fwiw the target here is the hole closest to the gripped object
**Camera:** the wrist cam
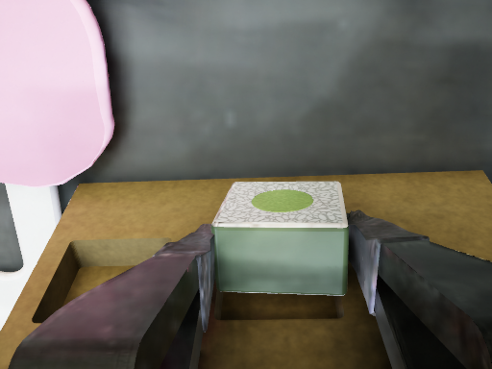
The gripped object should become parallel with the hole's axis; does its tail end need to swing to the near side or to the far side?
near side

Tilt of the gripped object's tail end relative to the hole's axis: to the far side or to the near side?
far side

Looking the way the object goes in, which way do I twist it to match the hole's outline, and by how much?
Counterclockwise, 5°

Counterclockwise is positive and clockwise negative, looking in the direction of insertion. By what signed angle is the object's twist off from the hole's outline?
-5°

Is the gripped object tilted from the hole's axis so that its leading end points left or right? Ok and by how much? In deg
0°

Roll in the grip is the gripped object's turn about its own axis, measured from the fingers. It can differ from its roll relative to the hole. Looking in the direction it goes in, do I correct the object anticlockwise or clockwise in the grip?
anticlockwise

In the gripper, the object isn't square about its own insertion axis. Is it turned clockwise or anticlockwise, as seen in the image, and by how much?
clockwise, 7°
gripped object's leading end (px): (284, 260)
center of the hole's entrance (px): (277, 273)
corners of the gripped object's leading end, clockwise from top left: (234, 231), (341, 233), (347, 297), (215, 293)
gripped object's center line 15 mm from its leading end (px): (282, 218)
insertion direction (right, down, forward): [0.06, 0.82, 0.57]
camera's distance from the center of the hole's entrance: 16.5 cm
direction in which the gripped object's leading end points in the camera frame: [0.05, 0.92, 0.39]
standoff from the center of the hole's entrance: 5.5 mm
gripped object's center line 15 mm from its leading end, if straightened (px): (283, 224)
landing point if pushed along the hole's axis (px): (284, 272)
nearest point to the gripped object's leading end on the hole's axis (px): (276, 260)
